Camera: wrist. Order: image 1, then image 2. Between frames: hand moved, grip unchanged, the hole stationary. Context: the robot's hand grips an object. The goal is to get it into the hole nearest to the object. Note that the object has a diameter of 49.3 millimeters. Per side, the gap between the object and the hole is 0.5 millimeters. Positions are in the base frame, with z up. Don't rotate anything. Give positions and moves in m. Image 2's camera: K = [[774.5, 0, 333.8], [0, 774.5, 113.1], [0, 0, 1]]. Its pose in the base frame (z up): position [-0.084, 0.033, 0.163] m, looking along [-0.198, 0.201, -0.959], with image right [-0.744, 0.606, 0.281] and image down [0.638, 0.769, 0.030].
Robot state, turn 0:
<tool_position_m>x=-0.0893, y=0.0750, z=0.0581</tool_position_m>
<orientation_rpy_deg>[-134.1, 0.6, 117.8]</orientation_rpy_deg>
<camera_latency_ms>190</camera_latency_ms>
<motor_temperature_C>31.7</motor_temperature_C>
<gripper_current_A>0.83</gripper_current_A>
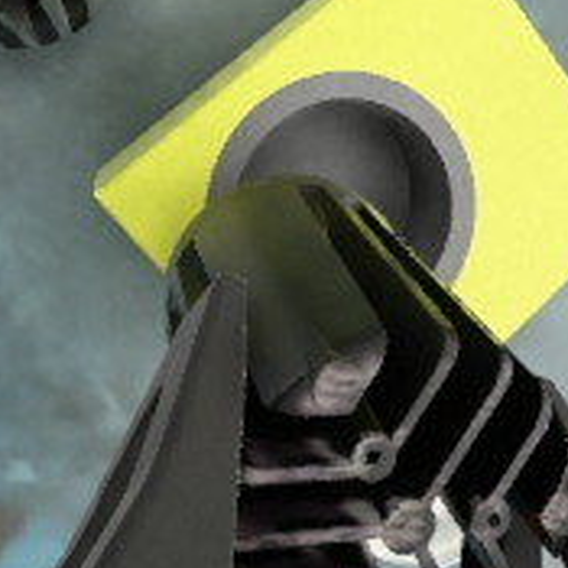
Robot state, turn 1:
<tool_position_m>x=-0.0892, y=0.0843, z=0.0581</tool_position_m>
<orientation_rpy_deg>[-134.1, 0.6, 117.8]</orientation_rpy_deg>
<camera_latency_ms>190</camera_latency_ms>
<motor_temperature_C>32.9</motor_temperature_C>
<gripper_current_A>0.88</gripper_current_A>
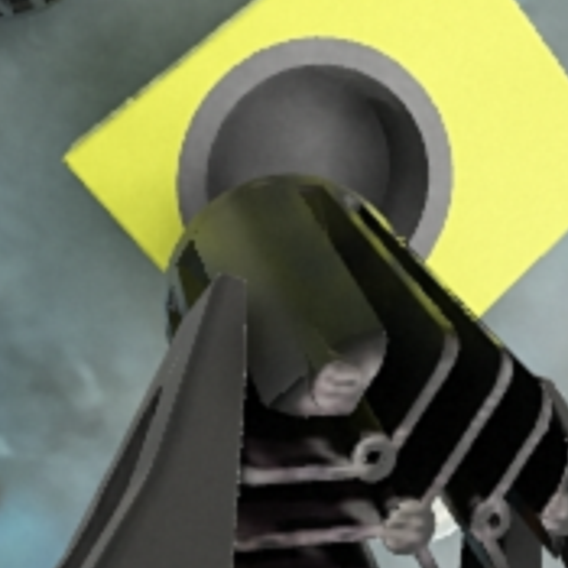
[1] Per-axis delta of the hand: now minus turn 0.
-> x=0.0001, y=0.0093, z=0.0000
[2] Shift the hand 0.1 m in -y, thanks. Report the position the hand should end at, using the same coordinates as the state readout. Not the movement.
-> x=-0.0892, y=-0.0157, z=0.0581
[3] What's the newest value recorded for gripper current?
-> 0.88 A
